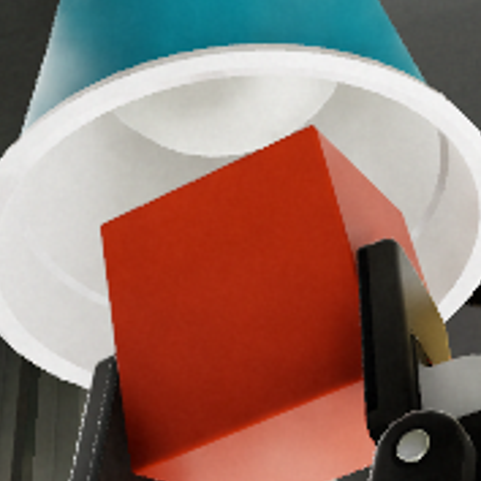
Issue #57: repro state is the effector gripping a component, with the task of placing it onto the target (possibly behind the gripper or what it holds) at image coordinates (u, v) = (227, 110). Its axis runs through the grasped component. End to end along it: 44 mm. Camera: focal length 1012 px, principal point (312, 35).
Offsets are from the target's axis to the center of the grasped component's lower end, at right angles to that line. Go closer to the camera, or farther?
Farther.
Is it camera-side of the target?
Yes.
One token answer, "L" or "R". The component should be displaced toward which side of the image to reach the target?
L
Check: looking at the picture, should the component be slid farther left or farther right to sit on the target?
Farther left
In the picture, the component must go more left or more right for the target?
More left
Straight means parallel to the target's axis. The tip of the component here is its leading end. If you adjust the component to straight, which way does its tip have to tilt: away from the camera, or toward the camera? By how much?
Away from the camera, 12 degrees
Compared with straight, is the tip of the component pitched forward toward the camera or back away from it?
The tip is pitched forward toward the camera.
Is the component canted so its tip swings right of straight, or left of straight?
Left
